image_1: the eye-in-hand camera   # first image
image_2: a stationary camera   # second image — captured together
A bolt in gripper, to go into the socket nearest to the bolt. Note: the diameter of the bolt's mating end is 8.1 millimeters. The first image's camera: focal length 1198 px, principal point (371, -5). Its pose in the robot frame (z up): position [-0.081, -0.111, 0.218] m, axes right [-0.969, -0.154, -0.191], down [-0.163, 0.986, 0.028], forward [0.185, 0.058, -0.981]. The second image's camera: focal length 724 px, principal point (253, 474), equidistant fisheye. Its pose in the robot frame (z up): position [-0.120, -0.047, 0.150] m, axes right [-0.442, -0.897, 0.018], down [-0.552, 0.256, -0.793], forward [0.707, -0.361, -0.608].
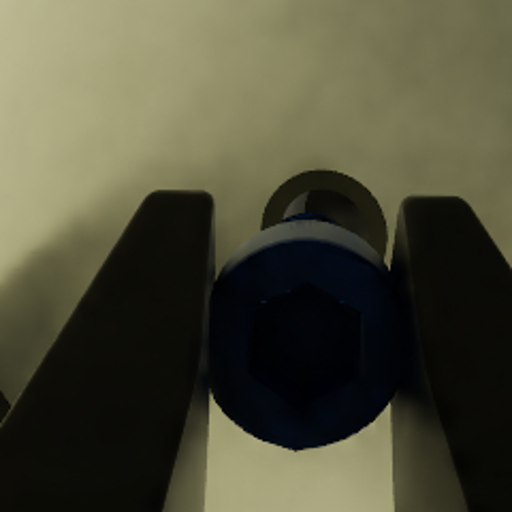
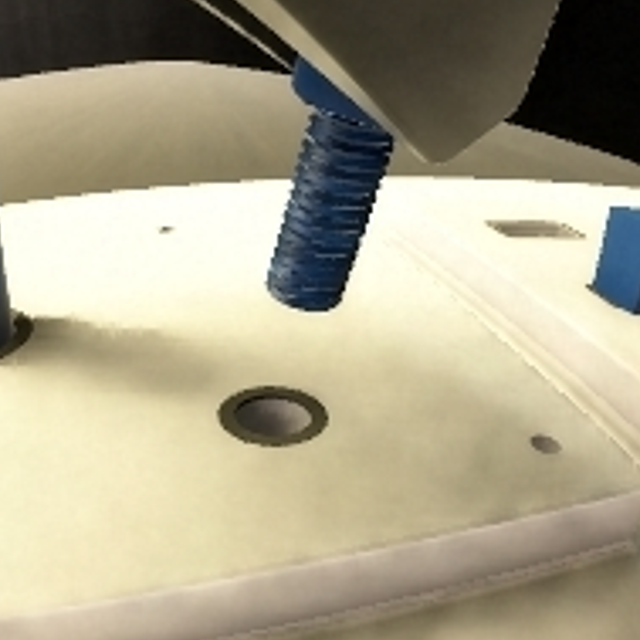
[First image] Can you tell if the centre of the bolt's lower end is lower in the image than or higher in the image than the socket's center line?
Higher
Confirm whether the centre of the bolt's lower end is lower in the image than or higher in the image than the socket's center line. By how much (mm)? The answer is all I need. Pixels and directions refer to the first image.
1.5 mm higher
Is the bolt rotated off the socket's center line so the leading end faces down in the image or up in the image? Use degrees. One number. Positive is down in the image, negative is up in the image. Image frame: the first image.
4.0
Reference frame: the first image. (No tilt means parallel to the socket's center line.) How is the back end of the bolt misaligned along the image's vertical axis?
Tilted up
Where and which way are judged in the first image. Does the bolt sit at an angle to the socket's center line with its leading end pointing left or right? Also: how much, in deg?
13.6° left
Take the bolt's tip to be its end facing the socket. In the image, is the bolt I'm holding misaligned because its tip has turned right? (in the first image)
No
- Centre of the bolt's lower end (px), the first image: (307, 260)
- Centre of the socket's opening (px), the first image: (323, 234)
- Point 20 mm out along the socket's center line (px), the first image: (266, 290)
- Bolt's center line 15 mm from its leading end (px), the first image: (306, 298)
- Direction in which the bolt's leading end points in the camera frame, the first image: [-0.05, 0.04, 1.00]
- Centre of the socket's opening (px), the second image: (273, 414)
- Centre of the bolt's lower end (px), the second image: (303, 290)
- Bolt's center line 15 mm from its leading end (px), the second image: (344, 157)
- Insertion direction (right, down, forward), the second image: [-0.02, 0.79, 0.61]
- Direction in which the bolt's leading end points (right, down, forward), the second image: [-0.21, 0.67, 0.71]
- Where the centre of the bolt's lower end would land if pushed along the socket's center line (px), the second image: (296, 419)
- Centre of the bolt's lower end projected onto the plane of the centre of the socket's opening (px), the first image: (347, 220)
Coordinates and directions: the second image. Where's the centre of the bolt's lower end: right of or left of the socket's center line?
Right
